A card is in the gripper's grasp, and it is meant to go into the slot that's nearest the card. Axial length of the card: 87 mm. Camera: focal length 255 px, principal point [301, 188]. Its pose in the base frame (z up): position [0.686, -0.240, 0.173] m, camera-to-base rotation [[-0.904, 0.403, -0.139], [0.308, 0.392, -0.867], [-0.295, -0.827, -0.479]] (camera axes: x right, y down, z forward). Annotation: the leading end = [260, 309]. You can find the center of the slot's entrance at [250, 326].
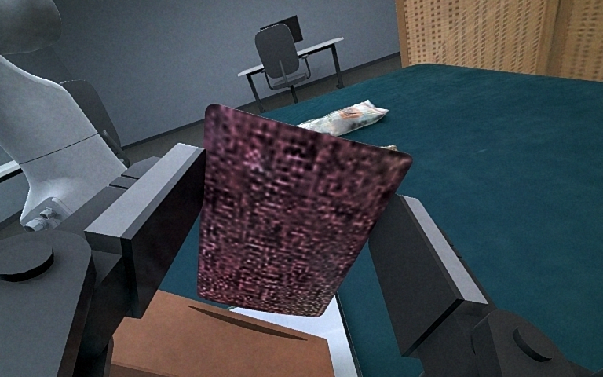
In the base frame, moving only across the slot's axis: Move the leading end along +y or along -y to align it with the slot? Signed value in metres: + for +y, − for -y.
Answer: 0.000
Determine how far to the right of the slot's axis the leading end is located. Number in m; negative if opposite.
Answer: 0.001
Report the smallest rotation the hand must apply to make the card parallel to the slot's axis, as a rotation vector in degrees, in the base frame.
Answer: [11, -15, 10]
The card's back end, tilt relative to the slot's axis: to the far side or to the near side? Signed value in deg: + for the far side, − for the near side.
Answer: -21
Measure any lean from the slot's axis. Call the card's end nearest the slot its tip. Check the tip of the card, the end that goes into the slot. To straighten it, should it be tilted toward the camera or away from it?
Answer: Toward the camera
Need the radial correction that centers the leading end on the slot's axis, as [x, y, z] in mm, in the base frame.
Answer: [0.4, -0.1, 0.4]
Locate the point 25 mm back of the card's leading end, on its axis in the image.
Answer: [271, 275]
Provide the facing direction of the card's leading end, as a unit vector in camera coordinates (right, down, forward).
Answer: [-0.26, 0.79, 0.56]
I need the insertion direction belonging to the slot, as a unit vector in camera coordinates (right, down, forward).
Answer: [-0.42, 0.87, 0.24]
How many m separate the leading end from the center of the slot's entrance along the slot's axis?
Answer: 0.011 m
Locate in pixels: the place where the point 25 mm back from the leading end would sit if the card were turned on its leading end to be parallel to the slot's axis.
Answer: [283, 264]
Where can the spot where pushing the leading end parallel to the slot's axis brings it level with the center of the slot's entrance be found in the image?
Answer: [251, 326]
